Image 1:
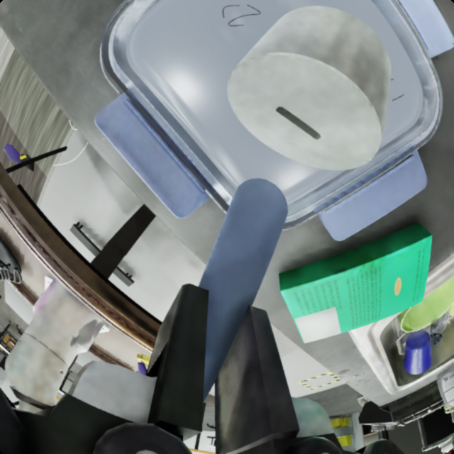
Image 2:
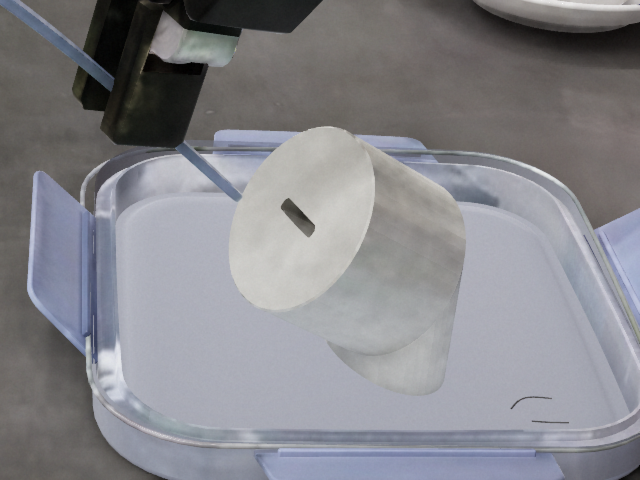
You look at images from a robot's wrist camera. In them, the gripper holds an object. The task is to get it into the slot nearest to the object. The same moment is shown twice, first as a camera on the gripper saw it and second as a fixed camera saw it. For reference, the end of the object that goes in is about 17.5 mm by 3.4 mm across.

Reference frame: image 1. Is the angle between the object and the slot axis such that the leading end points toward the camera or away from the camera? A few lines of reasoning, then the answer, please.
If it were straight, the object would be seen about 70° from end-on
It's seen about 62° from end-on
Its back end leans 70 - 62 = 8° toward the camera, so its leading end points away from the camera
So: Away
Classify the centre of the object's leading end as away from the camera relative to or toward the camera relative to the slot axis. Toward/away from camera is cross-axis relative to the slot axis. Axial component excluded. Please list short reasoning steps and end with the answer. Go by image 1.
Image 1: leading end at [269, 182], slot at [299, 123]
Image 2: leading end at [234, 193], slot at [297, 217]
Let g be the gap along the axis, d the offset away from image 1's camera, and s the offset to the right in image 1
s ≈ 0.0 mm
In image 1 it looks 20.6 mm out along the axis: 0.8 g + 0.6 d = 20.6
In image 2 it looks 2.1 mm across the axis (down is positive): 1.0 d - 0.04 s = 2.1
Solving: g = 24.2 mm, d = 2.1 mm
So: Away
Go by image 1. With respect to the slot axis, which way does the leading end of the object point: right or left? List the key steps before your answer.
Leading end at [269, 182]
30 mm back along its center line: [234, 274]
If it were straight, that would be at [223, 269]
The difference has a component of 11.1 px right
At about 3.49 px/mm, that's 11.1 / 3.49 = 3.2 mm
Its back end leans asin(3.2 / 30) = 6° that way, so its leading end points left
So: Left
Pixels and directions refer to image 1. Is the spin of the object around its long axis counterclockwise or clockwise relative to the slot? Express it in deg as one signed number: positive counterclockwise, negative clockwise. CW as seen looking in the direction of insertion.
1
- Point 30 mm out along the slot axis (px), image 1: [262, 196]
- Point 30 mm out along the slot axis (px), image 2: [223, 178]
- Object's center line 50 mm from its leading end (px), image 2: [122, 101]
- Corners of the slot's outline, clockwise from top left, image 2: [287, 196], [317, 227], [308, 239], [279, 207]
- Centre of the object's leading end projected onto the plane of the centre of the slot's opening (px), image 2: [294, 224]
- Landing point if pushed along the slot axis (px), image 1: [297, 126]
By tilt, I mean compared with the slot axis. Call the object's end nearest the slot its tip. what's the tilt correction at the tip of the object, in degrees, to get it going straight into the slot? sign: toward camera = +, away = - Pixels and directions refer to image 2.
+6°
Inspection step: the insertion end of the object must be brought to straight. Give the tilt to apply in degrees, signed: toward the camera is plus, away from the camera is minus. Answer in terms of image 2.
6°
